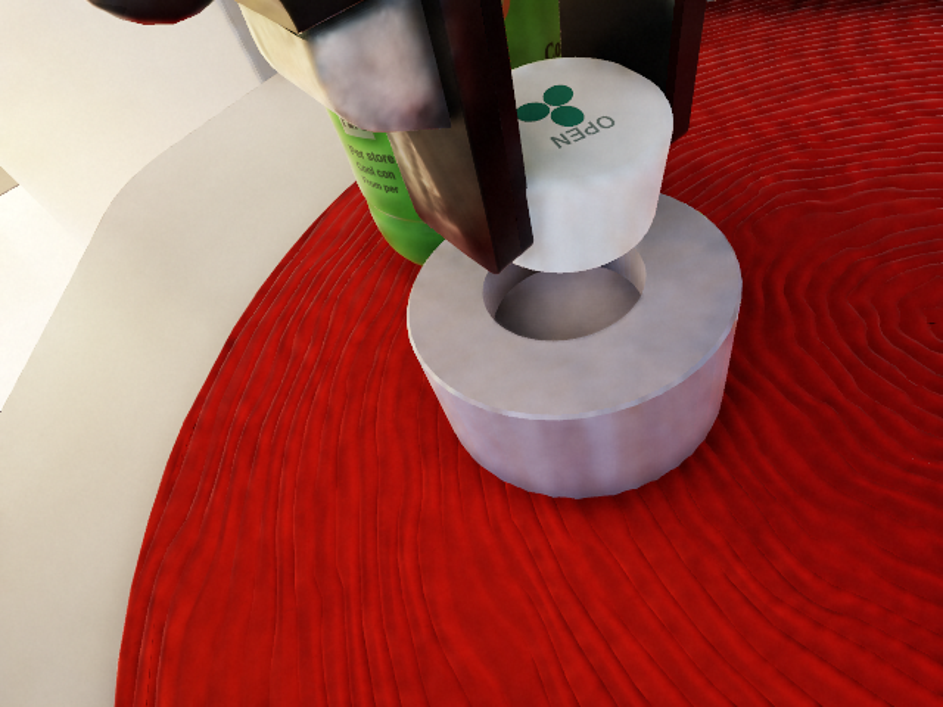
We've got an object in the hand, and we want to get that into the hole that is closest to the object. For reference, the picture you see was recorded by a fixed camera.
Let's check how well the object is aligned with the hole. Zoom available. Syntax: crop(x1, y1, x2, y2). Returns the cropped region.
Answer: crop(340, 0, 790, 450)
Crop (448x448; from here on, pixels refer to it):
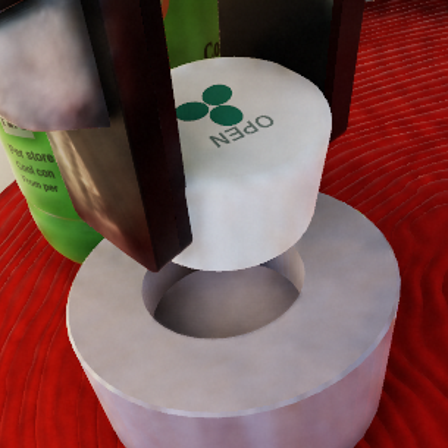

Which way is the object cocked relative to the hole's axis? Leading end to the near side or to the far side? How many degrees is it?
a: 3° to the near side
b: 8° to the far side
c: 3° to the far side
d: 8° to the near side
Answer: b

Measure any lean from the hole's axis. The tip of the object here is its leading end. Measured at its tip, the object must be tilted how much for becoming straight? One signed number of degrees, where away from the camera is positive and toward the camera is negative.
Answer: -8°

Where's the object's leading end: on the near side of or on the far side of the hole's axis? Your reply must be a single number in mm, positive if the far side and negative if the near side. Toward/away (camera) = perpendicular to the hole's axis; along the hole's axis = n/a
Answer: -1.2

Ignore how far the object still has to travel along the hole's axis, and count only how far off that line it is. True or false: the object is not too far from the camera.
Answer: True

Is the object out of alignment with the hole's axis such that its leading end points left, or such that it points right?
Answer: left

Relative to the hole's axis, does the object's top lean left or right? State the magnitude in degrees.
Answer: right, 7°
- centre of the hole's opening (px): (220, 277)
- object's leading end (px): (220, 205)
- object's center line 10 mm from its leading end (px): (221, 156)
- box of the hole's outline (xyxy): [141, 225, 304, 338]
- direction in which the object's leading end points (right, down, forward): [0.12, 0.52, 0.85]
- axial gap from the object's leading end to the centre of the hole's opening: 17.2 mm
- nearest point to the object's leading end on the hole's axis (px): (208, 203)
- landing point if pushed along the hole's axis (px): (230, 279)
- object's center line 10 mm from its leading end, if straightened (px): (212, 151)
